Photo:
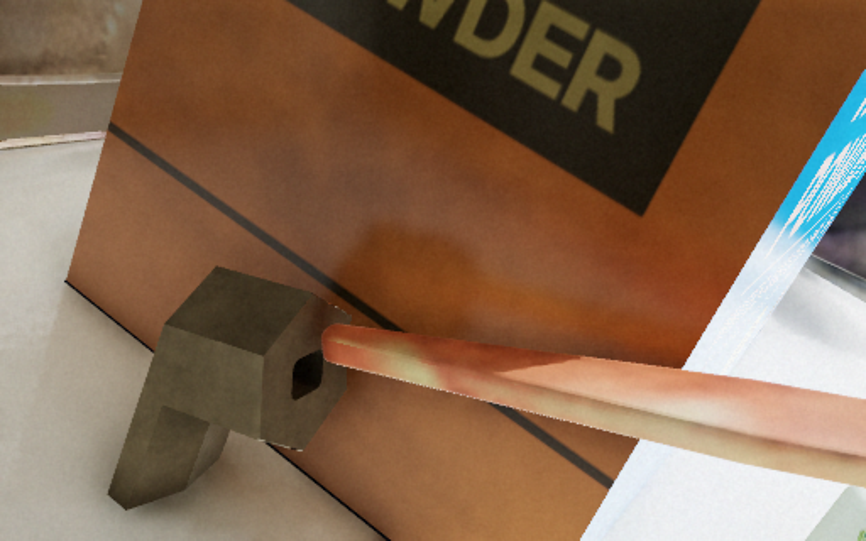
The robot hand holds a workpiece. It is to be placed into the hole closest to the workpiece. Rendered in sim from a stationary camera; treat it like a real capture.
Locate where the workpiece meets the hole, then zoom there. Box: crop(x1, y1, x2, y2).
crop(260, 230, 460, 430)
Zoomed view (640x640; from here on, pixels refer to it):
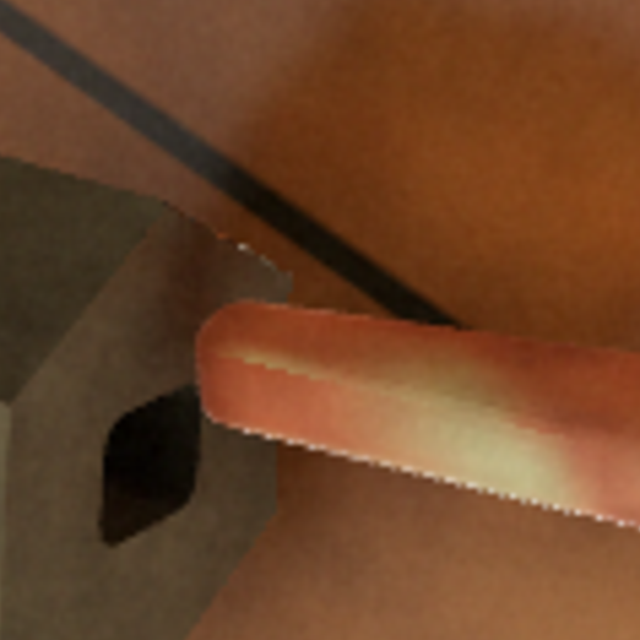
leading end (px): (205, 357)
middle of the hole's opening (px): (151, 464)
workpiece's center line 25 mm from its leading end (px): (576, 427)
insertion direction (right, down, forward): [-0.87, -0.22, 0.44]
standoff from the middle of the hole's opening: 2.3 mm
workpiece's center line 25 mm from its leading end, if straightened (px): (549, 462)
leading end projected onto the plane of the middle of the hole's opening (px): (175, 348)

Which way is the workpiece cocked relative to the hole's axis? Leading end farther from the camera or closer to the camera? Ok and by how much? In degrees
closer, 7°

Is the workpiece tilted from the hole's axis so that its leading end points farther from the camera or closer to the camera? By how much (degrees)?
closer, 7°

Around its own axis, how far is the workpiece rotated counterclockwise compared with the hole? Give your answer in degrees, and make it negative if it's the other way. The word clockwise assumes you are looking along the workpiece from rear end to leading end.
15

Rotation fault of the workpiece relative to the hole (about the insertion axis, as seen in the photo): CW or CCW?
CCW
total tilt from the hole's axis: 9°
